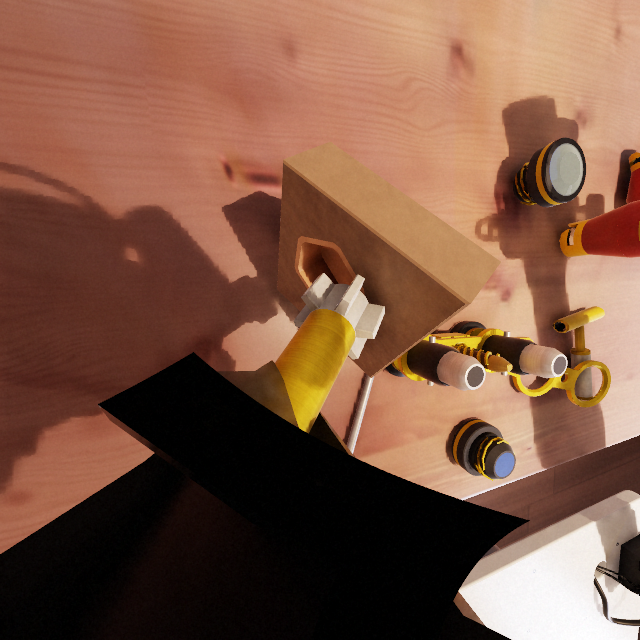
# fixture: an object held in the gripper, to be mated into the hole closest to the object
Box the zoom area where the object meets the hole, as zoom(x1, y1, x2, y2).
zoom(190, 170, 490, 470)
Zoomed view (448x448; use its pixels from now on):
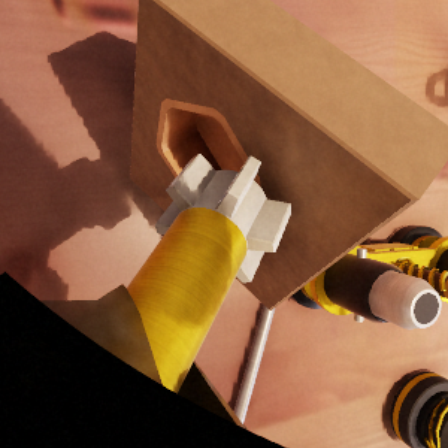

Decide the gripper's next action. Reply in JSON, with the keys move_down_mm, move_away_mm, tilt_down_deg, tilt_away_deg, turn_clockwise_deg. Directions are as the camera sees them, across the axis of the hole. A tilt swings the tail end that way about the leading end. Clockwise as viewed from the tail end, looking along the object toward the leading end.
{"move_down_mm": -14.6, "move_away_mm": 11.9, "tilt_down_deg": -11, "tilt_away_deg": 16, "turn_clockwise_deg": 0}
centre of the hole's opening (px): [202, 163]
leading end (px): [233, 199]
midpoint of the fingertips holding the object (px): [132, 338]
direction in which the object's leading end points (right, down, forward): [0.42, -0.62, 0.66]
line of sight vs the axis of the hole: 56°
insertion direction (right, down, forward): [0.68, -0.58, 0.45]
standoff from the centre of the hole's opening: 0.76 cm
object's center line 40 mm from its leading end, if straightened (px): [129, 290]
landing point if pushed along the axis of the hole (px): [249, 185]
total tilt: 19°
